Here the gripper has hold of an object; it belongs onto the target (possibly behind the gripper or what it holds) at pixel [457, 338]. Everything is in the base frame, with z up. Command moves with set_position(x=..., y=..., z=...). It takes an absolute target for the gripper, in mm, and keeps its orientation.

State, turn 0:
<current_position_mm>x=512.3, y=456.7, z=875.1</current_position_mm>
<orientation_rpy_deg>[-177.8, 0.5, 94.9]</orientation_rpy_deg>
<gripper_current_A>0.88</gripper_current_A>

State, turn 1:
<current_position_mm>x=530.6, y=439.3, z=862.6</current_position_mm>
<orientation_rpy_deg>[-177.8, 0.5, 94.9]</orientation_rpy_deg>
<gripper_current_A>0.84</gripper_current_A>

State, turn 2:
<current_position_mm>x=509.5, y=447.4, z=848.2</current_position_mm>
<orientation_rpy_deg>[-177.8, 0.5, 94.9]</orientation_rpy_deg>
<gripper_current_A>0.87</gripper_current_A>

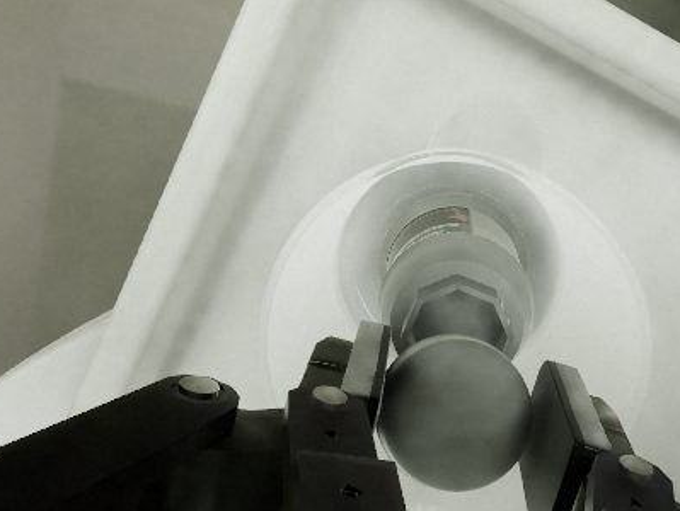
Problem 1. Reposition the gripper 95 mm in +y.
set_position(x=509.5, y=542.4, z=848.2)
